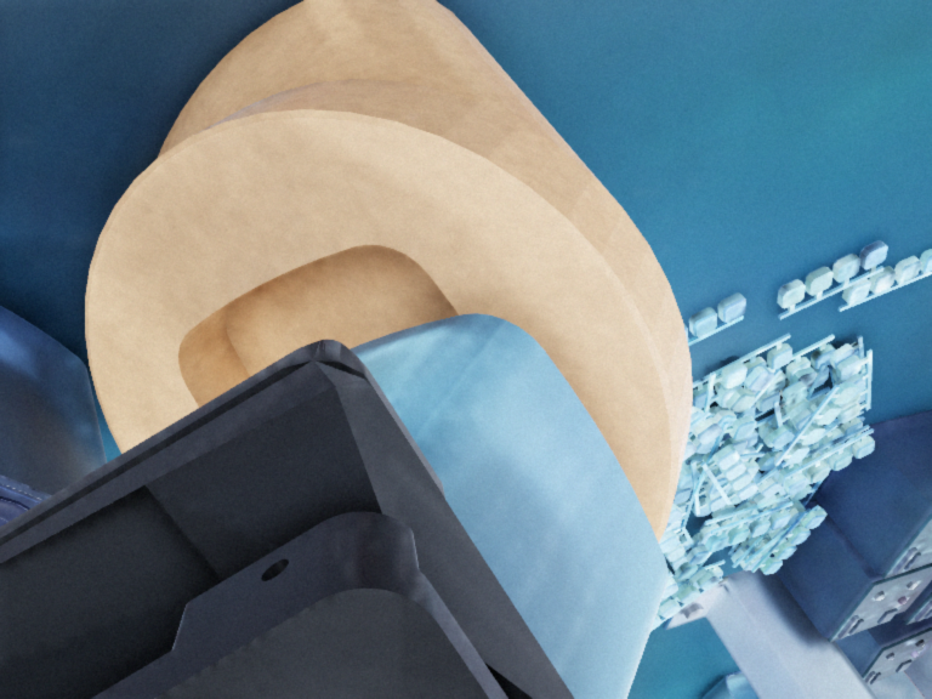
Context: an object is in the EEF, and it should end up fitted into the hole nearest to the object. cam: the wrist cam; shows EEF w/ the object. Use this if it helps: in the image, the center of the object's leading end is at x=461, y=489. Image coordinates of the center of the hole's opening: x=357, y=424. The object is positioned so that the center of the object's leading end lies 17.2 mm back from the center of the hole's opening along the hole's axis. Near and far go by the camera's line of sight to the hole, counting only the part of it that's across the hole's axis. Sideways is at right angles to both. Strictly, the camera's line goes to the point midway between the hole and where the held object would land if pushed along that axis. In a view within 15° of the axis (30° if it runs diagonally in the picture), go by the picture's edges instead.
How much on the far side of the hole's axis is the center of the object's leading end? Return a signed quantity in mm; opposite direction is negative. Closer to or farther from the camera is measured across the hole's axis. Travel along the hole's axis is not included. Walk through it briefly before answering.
Leading end at x=461, y=489, hole at x=357, y=424
Gap along the axis ≈ 17.2 mm
Pushed straight in, it lands at x=485, y=443
Its miss has a component of 53.2 px towards the camera
Scale that way ≈ 3.43 px/mm
Offset = 53.2 / 3.43 = 15.5 mm
Answer: -15.5

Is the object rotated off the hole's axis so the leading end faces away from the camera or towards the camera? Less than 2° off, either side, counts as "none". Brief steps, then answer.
If it were straight, the object would be seen about 42° from end-on
It's seen about 47° from end-on
Its back end leans 47 - 42 = 5° away from the camera, so its leading end points towards the camera
Answer: towards

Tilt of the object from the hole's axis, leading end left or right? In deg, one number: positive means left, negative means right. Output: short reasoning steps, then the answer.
Leading end at x=461, y=489
10 mm back along its center line: x=440, y=520
If it were straight, that would be at x=445, y=519
The difference has a component of 3.2 px left
At about 5.08 px/mm, that's 3.2 / 5.08 = 0.6 mm
Its back end leans asin(0.6 / 10) = 3° that way, so its leading end points right
Answer: -3
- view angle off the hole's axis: 42°
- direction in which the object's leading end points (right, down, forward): [0.40, -0.50, 0.77]
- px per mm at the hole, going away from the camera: 3.3
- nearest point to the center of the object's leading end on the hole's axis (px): x=325, y=467
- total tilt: 6°
